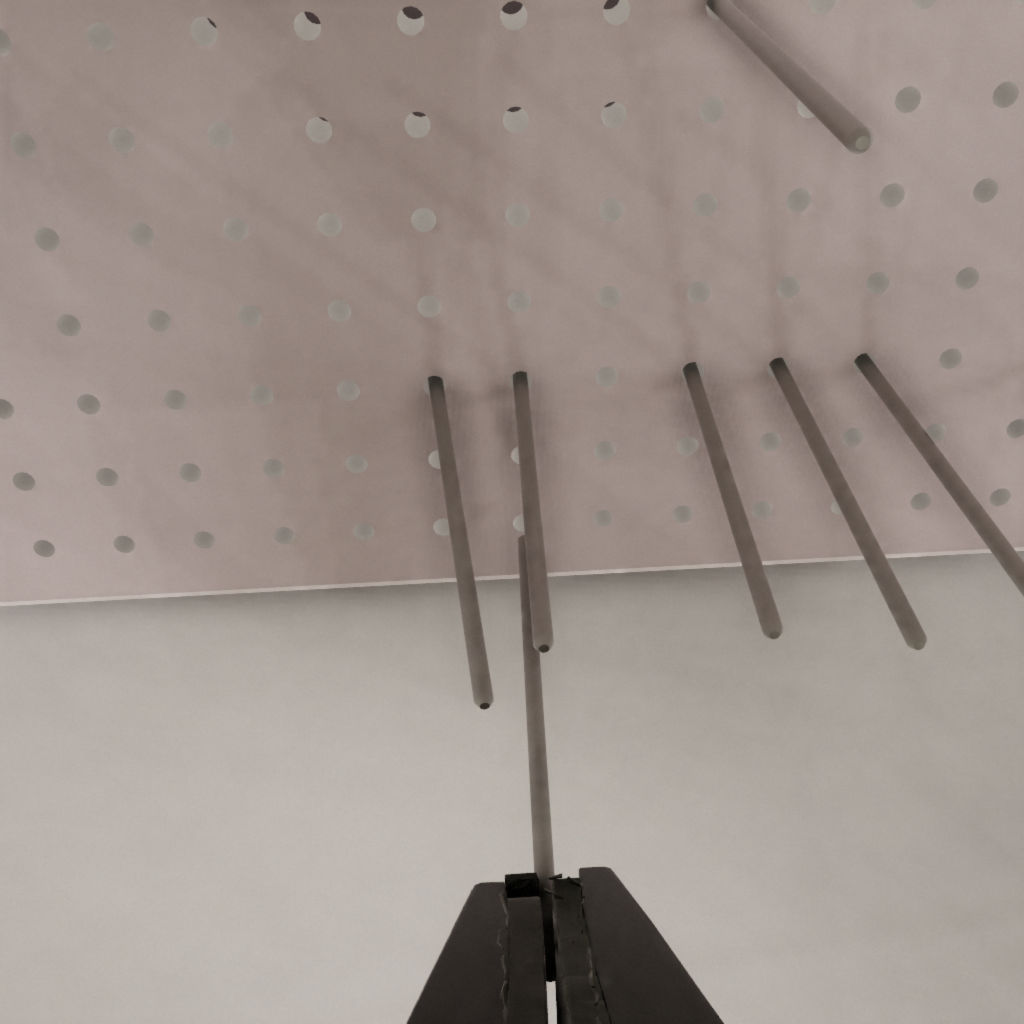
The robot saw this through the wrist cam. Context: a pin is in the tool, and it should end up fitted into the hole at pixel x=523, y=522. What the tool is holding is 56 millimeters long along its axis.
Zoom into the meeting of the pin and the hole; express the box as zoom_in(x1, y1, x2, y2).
zoom_in(320, 350, 690, 720)
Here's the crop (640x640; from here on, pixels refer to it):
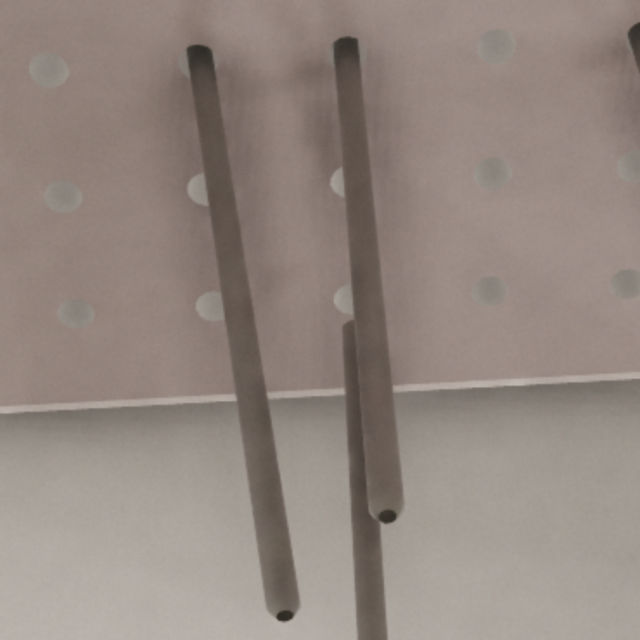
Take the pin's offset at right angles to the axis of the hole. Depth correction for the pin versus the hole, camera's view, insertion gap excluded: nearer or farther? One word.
farther
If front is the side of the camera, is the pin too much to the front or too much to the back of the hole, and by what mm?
Too much to the front, 3.7 mm.
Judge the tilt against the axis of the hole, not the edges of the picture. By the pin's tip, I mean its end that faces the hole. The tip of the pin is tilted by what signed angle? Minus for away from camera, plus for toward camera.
+3°
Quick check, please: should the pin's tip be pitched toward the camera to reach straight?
No
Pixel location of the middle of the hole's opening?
[351, 298]
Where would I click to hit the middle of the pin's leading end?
[354, 324]
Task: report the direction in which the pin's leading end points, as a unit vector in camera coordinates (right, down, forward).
[-0.03, -0.59, 0.81]
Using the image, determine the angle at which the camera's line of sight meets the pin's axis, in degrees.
38
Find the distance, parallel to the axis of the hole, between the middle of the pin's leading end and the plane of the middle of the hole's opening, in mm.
8.7 mm
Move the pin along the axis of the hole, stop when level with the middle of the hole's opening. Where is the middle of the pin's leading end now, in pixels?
[348, 254]
